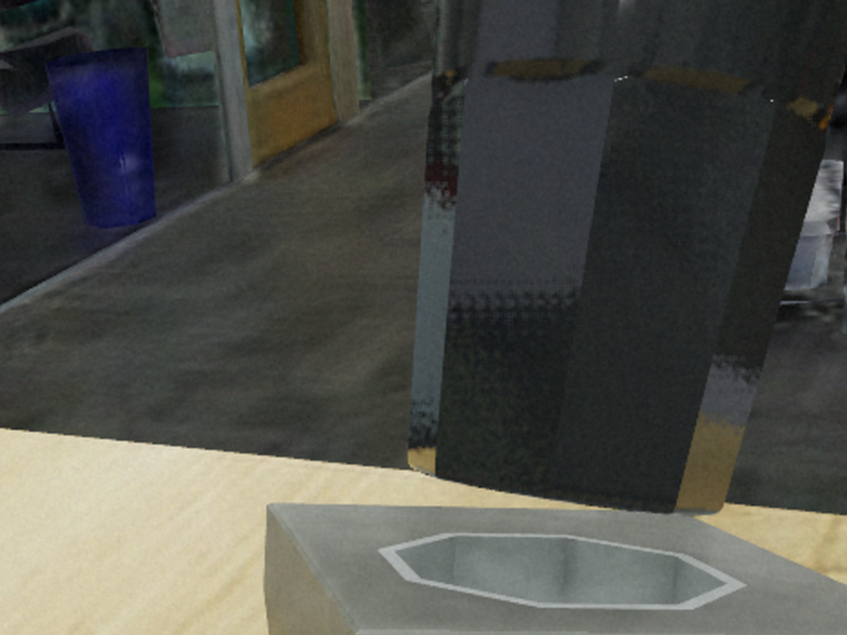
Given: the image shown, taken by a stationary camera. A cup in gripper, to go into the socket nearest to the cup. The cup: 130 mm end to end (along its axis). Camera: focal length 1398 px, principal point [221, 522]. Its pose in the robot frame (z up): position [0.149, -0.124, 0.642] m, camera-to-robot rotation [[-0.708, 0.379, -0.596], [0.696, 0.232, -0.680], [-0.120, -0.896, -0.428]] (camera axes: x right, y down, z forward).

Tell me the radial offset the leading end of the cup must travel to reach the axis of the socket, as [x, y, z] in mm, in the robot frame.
[0.0, 0.6, 0.1]
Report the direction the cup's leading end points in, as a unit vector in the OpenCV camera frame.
[-0.13, 0.98, 0.12]
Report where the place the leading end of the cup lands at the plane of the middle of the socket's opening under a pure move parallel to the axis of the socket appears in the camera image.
[552, 566]
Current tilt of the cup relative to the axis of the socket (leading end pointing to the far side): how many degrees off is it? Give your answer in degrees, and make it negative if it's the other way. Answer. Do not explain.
-5
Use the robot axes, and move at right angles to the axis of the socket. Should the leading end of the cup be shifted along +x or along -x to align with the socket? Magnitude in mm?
0.0 mm
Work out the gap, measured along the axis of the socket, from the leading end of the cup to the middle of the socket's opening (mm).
13.3 mm
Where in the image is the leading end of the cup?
[558, 491]
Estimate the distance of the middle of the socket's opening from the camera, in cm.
25.3 cm
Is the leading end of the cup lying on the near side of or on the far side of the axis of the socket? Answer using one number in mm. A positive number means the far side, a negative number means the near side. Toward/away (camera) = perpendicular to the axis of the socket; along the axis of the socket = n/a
+0.3
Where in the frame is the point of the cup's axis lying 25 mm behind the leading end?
[582, 348]
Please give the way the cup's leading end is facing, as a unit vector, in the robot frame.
[0.40, 0.05, -0.92]
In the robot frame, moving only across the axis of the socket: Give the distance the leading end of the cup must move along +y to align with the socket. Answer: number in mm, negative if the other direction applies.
+0.6
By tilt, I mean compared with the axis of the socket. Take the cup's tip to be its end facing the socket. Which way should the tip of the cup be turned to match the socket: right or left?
Right
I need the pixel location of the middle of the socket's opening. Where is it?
[555, 566]
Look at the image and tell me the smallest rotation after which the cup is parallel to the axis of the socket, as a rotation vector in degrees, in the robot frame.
[1, 7, 1]
